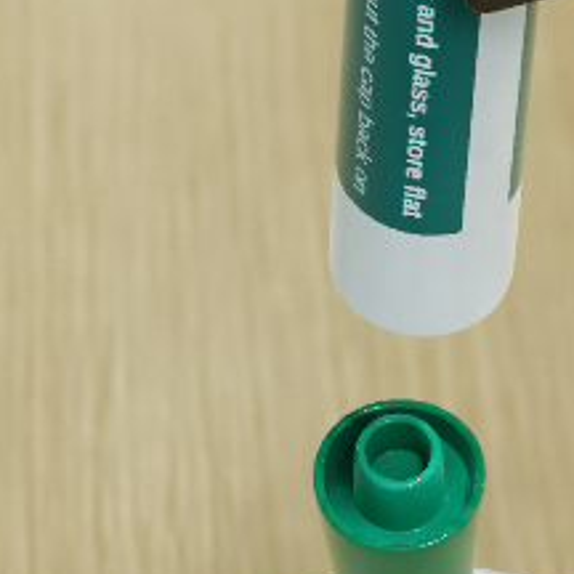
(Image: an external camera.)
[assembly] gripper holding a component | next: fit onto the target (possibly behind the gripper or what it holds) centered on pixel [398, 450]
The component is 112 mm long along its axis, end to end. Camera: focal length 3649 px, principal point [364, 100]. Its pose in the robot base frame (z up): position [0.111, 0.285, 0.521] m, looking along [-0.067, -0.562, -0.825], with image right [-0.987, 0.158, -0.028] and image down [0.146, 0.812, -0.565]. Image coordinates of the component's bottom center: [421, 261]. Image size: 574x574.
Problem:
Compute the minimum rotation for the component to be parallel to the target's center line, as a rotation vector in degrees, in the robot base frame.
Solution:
[-1, 4, 0]

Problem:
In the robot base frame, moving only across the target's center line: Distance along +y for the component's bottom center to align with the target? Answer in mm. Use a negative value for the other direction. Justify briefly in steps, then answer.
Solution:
Move right ≈ -3.0 mm, along [-0.99, 0.14, 0.00]
Move farther from the camera ≈ -1.1 mm, along [-0.14, -0.99, 0.00]
y: -3.0 × 0.14 + -1.1 × -0.99 = 0.7 mm
Answer: 0.7

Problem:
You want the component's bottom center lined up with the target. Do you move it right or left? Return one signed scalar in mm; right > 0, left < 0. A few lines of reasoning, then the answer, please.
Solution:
Bottom at [421, 261], target at [398, 450]
Gap along the axis ≈ 36.0 mm
Pushed straight on, it lands at [426, 440]
Its miss has a component of 28.1 px right
Scale that way ≈ 9.38 px/mm
Offset = 28.1 / 9.38 = 3.0 mm
Answer: -3.0

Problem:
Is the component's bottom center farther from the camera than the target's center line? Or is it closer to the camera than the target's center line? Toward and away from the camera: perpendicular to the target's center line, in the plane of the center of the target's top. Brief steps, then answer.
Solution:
Bottom at [421, 261], target at [398, 450]
Gap along the axis ≈ 36.0 mm
Pushed straight on, it lands at [426, 440]
Its miss has a component of 9.2 px farther from the camera
Scale that way ≈ 8.24 px/mm
Offset = 9.2 / 8.24 = 1.1 mm
Answer: Farther

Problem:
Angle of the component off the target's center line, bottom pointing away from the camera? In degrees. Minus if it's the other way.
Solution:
-2

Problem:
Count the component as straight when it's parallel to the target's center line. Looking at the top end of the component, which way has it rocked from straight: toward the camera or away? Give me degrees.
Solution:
Away from the camera, 2°

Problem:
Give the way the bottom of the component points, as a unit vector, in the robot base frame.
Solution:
[0.06, 0.02, -1.00]

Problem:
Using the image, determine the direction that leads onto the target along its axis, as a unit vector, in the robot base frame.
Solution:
[0.00, 0.00, -1.00]

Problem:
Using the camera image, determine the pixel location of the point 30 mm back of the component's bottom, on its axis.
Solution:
[435, 80]

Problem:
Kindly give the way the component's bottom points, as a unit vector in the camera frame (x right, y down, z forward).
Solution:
[-0.03, 0.59, 0.81]

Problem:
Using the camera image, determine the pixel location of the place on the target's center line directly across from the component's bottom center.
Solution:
[390, 272]
